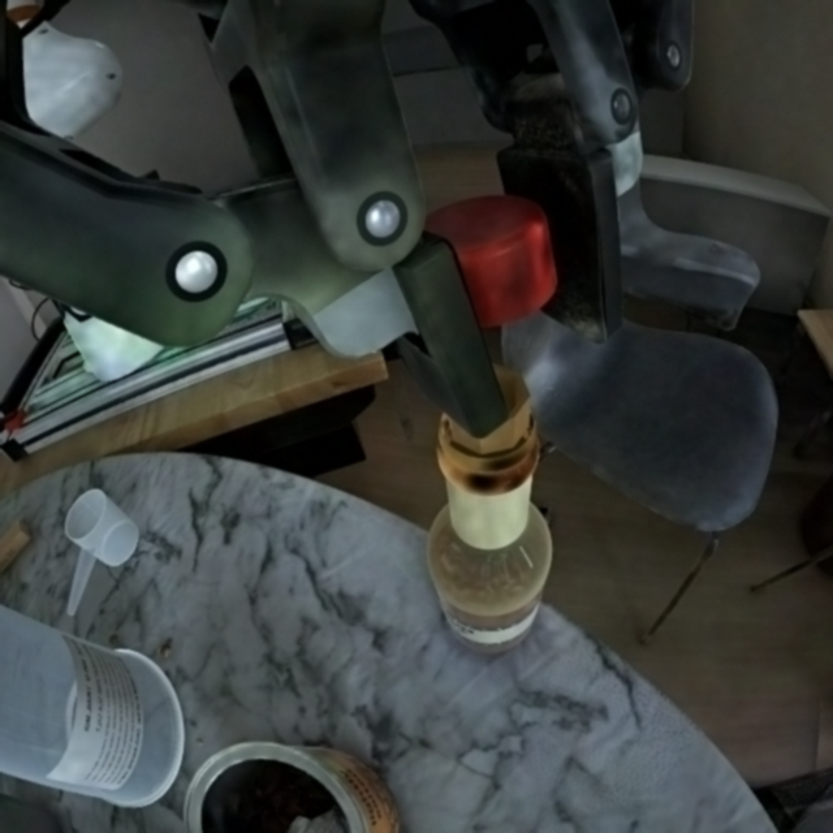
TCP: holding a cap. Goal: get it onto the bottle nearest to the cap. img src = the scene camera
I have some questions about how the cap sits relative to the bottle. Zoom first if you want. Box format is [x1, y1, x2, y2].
[300, 200, 600, 500]
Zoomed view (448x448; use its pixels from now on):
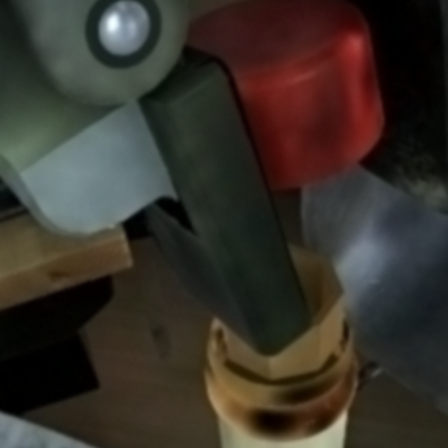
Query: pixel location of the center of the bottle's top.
x=278, y=286
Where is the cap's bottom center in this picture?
x=284, y=129
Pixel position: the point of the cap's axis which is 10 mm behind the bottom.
x=265, y=59
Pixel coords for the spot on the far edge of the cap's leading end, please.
x=279, y=82
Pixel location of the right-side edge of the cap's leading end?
x=383, y=111
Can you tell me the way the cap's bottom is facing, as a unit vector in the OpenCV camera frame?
[0.32, 0.64, 0.71]
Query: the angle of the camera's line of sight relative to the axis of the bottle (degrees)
46°
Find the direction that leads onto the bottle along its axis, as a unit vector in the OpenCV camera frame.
[0.16, 0.67, 0.72]
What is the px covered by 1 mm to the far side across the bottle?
4.7
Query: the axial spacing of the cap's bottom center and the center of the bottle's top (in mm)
26.6 mm
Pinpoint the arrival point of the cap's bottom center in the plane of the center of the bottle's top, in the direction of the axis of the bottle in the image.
x=292, y=285
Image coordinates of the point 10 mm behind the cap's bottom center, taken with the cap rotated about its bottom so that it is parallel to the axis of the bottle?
x=279, y=56
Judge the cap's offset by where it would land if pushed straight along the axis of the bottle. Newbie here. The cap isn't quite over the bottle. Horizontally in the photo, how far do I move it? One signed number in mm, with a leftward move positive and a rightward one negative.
+2.2 mm
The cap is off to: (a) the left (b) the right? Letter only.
b
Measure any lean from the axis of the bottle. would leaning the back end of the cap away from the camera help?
yes
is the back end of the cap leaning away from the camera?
no
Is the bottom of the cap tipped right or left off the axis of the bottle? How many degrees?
right, 9°
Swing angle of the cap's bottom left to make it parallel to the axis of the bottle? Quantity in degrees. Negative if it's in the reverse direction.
9
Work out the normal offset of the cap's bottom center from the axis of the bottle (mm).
2.2 mm
